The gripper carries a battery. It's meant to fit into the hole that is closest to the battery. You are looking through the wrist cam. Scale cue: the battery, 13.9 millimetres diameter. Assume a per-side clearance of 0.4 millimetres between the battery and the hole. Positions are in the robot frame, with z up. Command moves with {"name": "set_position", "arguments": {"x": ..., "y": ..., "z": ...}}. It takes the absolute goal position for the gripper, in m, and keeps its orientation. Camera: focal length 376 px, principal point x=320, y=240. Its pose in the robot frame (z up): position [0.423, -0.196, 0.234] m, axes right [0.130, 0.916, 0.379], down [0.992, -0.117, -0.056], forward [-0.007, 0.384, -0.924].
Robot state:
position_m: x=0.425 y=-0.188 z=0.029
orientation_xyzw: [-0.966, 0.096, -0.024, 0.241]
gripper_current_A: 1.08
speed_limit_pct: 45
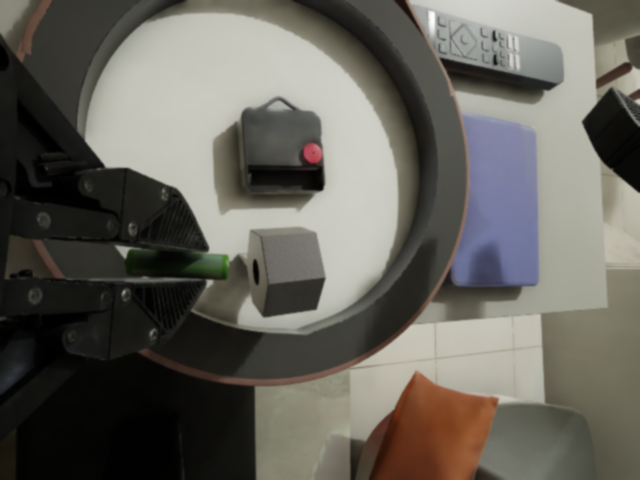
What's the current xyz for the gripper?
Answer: x=0.425 y=-0.188 z=0.029
